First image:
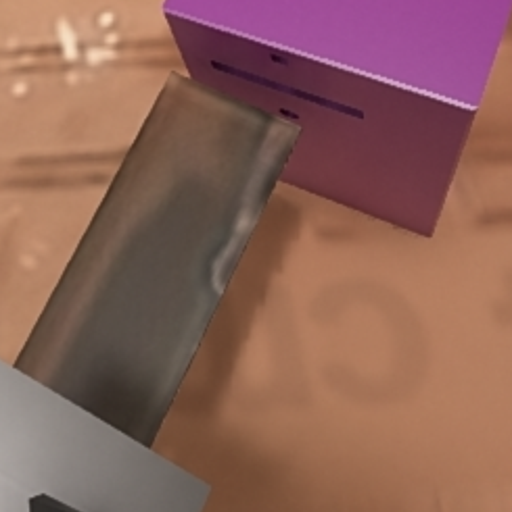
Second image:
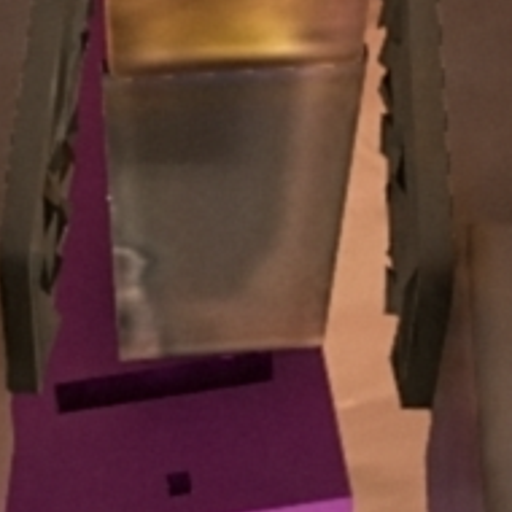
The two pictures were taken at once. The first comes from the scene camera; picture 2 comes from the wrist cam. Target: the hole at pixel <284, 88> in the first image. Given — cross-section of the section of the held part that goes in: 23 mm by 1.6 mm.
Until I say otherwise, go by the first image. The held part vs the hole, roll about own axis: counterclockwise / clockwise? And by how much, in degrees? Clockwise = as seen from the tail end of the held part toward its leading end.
4° clockwise
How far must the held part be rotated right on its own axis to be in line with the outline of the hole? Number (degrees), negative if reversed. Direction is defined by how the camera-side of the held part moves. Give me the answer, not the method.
-4
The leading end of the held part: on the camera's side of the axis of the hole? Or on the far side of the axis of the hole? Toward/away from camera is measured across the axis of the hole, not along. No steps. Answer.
Far side
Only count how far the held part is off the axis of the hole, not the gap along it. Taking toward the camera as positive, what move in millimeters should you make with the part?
2.9 mm
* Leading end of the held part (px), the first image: (235, 99)
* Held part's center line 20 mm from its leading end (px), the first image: (179, 208)
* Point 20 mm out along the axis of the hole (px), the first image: (236, 204)
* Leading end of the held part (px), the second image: (221, 347)
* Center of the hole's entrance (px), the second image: (164, 382)
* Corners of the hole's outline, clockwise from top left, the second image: (52, 383), (271, 349), (276, 380), (55, 414)
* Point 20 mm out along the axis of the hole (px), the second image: (152, 306)
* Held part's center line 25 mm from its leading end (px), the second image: (226, 249)
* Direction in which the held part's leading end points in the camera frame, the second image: [0.00, 0.58, 0.81]
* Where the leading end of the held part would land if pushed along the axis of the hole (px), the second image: (222, 361)
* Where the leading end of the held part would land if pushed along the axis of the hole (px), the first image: (244, 78)
